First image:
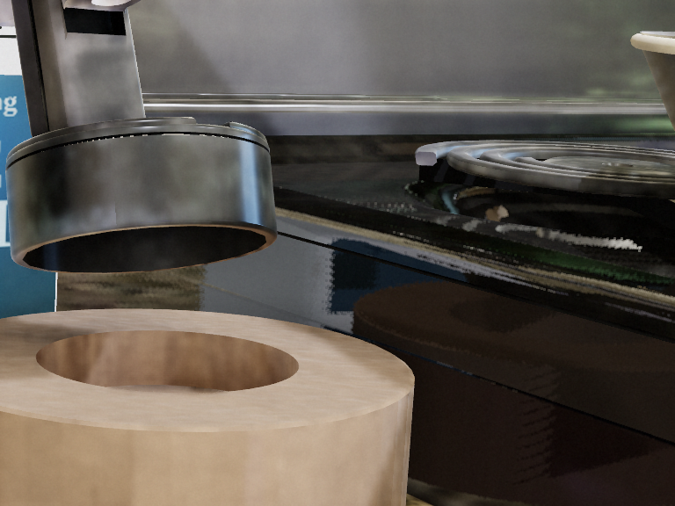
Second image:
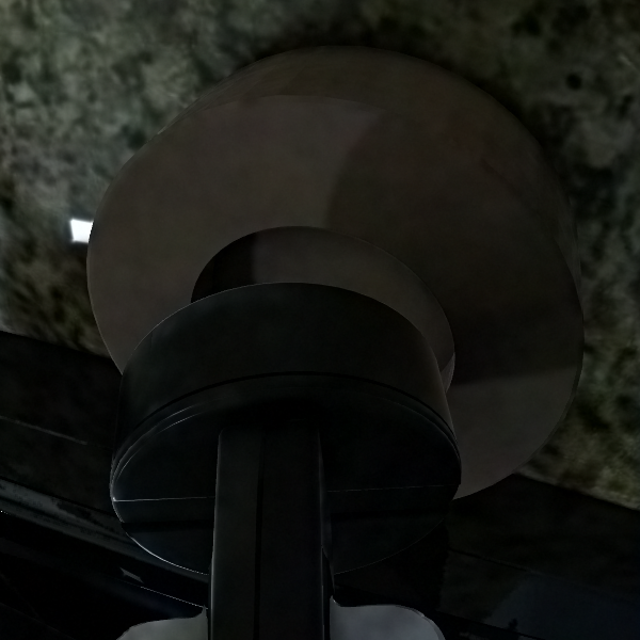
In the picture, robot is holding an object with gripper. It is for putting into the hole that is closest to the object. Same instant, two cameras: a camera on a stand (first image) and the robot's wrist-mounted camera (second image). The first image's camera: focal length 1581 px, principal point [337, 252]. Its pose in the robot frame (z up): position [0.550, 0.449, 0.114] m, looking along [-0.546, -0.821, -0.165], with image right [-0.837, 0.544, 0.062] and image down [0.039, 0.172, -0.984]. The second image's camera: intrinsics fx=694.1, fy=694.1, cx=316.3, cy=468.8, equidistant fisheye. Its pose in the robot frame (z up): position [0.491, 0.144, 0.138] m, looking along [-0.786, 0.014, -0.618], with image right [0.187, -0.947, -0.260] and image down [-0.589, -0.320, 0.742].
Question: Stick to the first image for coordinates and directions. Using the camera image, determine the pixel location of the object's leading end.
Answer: [146, 251]
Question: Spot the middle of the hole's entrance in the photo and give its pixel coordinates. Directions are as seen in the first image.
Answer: [168, 359]
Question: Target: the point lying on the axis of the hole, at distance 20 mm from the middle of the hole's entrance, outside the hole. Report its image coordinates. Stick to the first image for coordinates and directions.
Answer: [172, 267]
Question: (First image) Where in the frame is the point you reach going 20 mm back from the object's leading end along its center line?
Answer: [138, 157]
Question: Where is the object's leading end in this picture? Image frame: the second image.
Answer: [280, 400]
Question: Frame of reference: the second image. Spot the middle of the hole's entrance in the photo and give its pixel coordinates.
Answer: [317, 346]
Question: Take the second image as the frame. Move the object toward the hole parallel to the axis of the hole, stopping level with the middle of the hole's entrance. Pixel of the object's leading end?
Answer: [316, 317]
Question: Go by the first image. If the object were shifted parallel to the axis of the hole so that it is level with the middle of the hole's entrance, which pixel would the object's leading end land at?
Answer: [141, 363]
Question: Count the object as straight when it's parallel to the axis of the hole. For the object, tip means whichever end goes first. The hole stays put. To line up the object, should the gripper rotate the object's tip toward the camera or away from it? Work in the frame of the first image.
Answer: Rotate the tip 19.9° away from the camera.
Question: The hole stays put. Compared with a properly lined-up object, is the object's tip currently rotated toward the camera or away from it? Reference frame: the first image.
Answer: The tip is rotated 19.9° toward the camera.
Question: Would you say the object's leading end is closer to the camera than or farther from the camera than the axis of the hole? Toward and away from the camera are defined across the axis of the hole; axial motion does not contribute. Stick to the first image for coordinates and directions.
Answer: Closer
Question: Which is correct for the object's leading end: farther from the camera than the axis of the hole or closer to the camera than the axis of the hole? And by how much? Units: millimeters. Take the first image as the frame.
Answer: Closer, 5 mm
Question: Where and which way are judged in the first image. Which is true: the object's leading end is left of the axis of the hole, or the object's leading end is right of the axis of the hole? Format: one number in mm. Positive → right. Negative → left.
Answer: -6
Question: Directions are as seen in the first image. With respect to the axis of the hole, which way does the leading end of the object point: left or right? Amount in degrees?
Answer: Right, 7.1°
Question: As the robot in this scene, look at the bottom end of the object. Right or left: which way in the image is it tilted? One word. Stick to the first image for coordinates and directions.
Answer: right
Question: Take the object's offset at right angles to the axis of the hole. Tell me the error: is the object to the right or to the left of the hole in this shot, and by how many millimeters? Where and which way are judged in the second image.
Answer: To the left, 2 millimeters
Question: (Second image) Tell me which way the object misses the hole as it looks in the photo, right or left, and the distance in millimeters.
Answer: Left, 2 millimeters
